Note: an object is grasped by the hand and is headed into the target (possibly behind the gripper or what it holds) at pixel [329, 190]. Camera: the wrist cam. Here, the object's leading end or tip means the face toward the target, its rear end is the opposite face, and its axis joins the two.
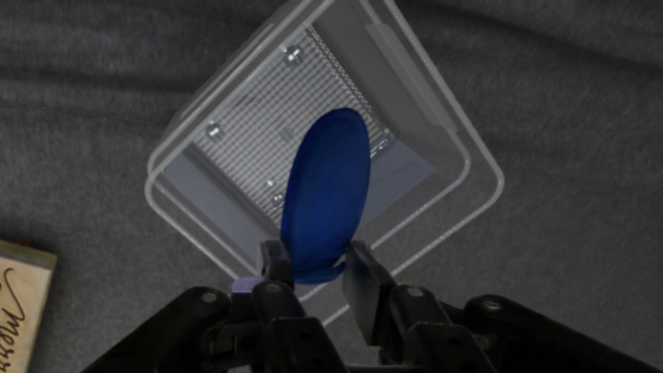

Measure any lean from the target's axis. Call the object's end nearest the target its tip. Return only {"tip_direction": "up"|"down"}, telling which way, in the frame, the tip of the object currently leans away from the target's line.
{"tip_direction": "down"}

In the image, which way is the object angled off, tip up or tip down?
Tip down

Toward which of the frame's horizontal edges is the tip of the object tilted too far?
Toward the bottom edge

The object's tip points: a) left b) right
b

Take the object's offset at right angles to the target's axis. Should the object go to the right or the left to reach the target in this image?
The right

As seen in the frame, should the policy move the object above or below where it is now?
Above
